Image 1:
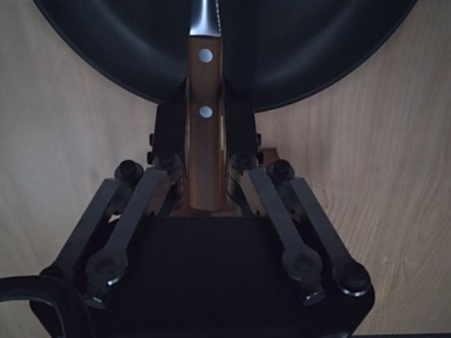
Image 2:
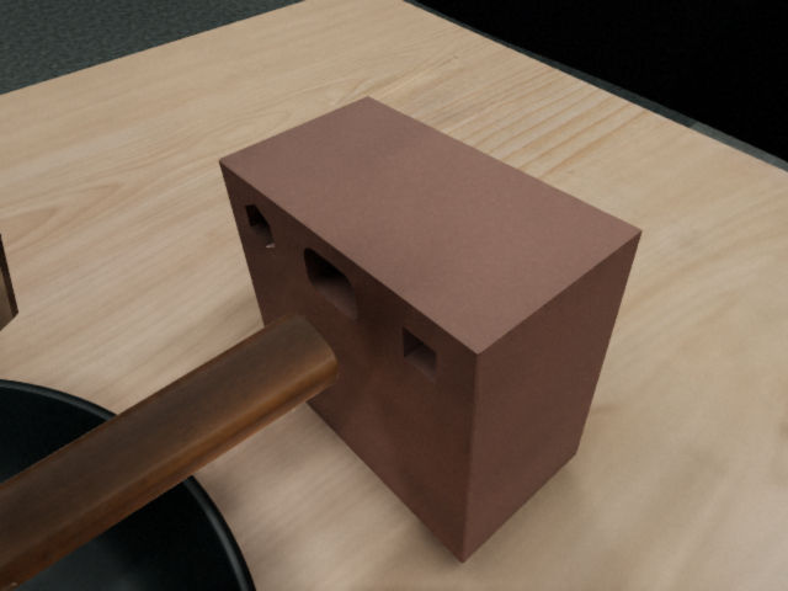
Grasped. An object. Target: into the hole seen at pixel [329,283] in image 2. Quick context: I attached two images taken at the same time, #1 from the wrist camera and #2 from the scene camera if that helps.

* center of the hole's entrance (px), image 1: (226, 220)
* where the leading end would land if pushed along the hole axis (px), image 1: (205, 220)
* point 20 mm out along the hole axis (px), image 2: (254, 327)
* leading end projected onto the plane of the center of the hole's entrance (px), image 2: (364, 314)
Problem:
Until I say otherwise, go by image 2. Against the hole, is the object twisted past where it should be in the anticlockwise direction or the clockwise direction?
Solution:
clockwise
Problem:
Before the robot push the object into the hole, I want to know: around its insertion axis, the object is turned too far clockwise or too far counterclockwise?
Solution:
Too far clockwise
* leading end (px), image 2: (319, 342)
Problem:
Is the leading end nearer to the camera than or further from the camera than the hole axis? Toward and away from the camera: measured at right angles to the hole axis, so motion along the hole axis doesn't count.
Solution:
nearer
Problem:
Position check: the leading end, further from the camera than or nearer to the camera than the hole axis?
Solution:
nearer
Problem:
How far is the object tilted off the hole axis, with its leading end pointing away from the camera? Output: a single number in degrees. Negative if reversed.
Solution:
0
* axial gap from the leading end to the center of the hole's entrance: 11.9 mm
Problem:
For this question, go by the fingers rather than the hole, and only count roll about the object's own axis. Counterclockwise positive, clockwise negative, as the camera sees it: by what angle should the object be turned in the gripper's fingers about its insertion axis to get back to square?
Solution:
13°
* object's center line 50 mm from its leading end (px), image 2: (82, 491)
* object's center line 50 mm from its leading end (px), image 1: (205, 130)
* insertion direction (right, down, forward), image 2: [0.75, -0.48, 0.46]
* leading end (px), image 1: (205, 204)
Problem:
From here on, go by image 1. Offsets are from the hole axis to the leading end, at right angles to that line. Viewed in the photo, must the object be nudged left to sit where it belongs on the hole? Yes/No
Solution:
No
